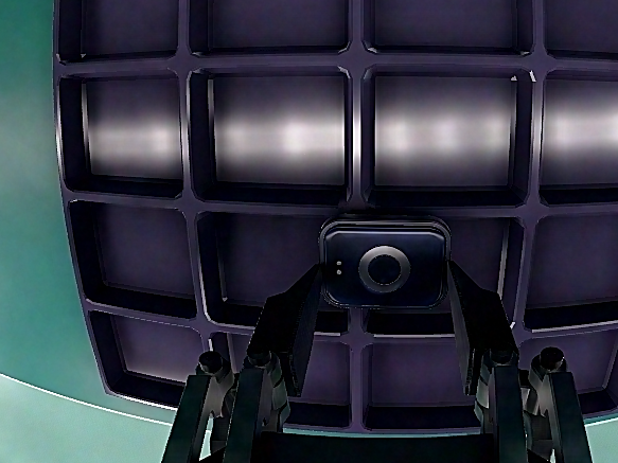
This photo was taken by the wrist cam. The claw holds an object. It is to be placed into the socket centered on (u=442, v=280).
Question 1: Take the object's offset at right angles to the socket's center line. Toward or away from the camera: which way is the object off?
Toward the camera
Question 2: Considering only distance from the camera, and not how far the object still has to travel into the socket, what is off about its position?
It is too close to the camera
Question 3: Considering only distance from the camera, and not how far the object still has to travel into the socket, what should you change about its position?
Move it farther from the camera
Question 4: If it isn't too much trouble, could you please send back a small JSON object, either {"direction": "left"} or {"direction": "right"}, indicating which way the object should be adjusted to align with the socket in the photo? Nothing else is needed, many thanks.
{"direction": "right"}
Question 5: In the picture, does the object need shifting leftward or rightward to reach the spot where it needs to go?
It needs shifting rightward.
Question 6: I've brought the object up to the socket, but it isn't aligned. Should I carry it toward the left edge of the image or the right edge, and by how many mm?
The right edge, 22.5 mm
